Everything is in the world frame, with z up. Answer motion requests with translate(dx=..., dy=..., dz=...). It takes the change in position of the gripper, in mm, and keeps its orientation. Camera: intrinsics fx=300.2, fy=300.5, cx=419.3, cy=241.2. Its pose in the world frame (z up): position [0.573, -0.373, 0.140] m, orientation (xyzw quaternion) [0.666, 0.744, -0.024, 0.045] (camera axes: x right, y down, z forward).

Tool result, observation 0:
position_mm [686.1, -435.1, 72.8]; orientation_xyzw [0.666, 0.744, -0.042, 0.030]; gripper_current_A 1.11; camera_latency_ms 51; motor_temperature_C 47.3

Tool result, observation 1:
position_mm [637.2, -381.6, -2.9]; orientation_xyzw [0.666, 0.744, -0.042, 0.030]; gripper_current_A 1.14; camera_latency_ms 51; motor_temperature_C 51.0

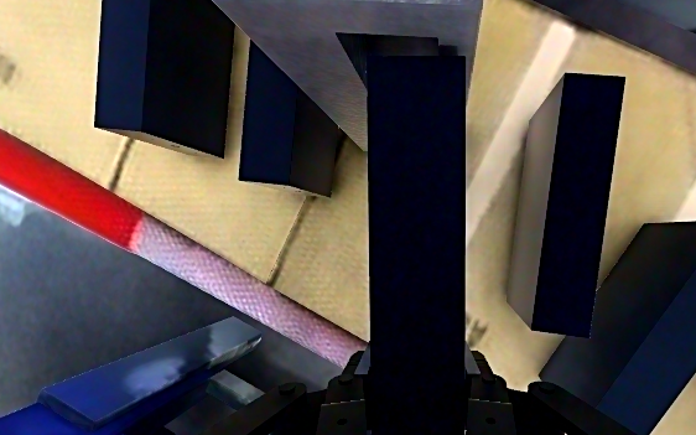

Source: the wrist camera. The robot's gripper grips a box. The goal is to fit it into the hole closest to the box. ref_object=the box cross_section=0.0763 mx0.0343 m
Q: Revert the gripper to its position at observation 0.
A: translate(dx=48.9, dy=-53.5, dz=75.7)
